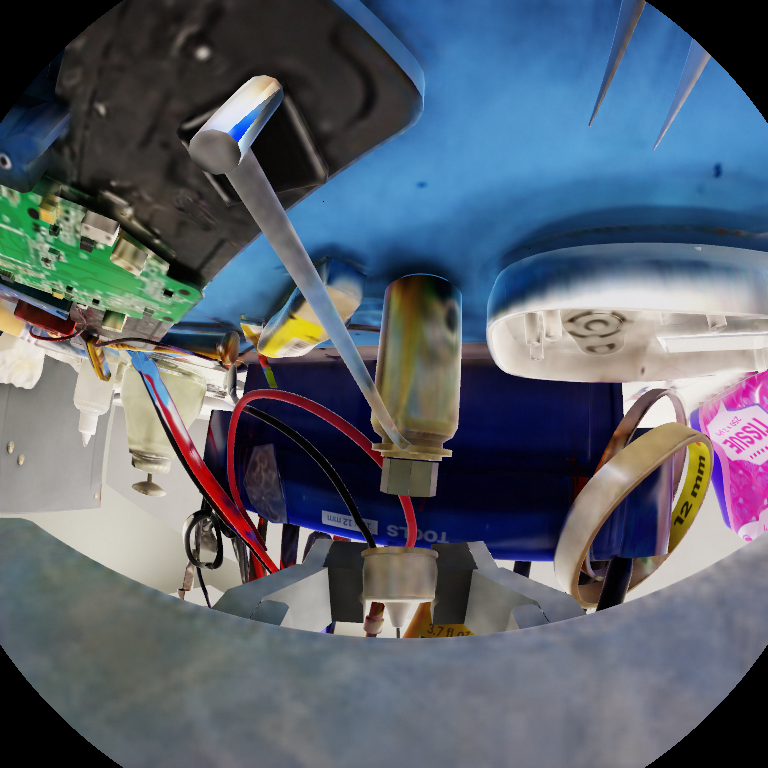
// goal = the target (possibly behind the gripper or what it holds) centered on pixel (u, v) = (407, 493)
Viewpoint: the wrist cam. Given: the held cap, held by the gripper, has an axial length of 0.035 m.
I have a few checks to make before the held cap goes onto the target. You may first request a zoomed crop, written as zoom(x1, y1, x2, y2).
zoom(260, 450, 500, 690)
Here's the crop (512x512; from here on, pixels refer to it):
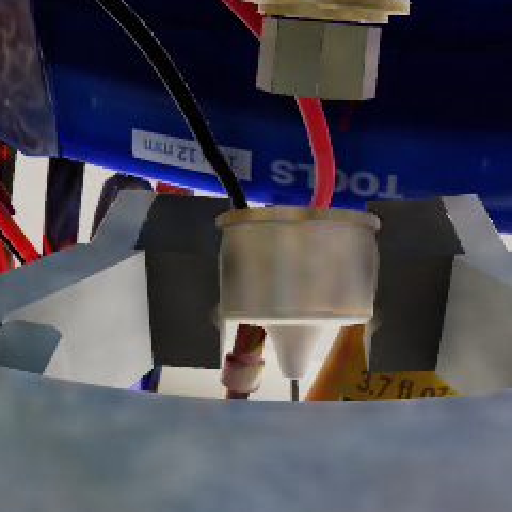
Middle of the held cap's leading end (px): [298, 223]
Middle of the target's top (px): [315, 92]
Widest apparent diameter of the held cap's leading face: 164 px
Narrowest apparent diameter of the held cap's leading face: 31 px
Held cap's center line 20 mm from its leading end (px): [293, 384]
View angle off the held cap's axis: 79 degrees
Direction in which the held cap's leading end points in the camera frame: [0.04, -0.75, 0.67]
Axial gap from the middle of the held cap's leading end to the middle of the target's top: 16.6 mm
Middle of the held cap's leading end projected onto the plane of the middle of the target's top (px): [312, 91]
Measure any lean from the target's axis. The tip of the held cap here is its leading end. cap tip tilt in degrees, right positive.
-5
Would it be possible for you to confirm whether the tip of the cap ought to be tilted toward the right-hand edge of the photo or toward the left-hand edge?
It ought to be tilted toward the right-hand edge.
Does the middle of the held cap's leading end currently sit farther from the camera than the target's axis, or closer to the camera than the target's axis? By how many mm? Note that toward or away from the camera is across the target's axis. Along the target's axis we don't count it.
Unclear from this view: somewhere between 3.0 mm closer and 9.0 mm farther. A closer look or another angle would help.
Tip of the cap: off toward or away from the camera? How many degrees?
Away, 28°
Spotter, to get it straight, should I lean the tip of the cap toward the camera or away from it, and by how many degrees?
Toward the camera, 28°
